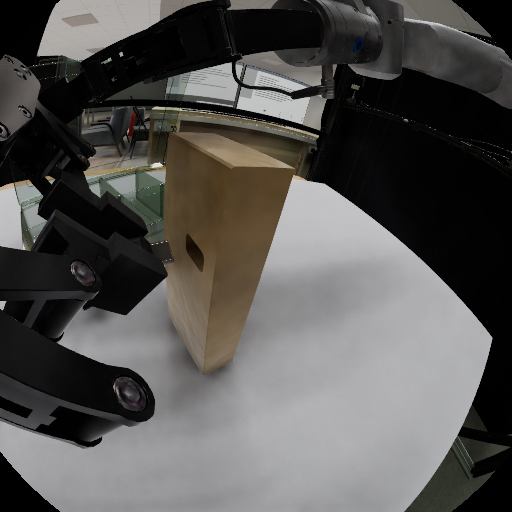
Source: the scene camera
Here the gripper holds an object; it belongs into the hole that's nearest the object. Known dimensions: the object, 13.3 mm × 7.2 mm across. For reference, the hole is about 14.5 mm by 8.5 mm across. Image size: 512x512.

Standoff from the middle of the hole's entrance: 7.7 mm
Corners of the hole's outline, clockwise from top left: [186, 231], [204, 255], [202, 275], [185, 250]
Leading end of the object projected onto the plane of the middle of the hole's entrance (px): [191, 246]
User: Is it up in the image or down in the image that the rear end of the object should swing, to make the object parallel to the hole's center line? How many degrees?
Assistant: 0°
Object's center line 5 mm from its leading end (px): [156, 254]
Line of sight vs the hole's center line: 69°
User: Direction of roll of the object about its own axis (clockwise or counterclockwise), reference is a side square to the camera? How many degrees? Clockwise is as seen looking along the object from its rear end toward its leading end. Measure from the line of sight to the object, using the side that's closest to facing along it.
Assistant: 19° counterclockwise
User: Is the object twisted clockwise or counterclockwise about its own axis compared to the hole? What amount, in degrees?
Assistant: 32° clockwise
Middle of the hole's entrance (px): [194, 252]
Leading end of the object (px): [170, 250]
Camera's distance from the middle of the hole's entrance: 7.7 cm
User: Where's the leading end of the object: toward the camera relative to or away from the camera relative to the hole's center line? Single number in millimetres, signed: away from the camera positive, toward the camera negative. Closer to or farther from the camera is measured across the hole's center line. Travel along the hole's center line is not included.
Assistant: 1.4
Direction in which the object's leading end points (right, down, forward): [0.77, -0.23, 0.59]
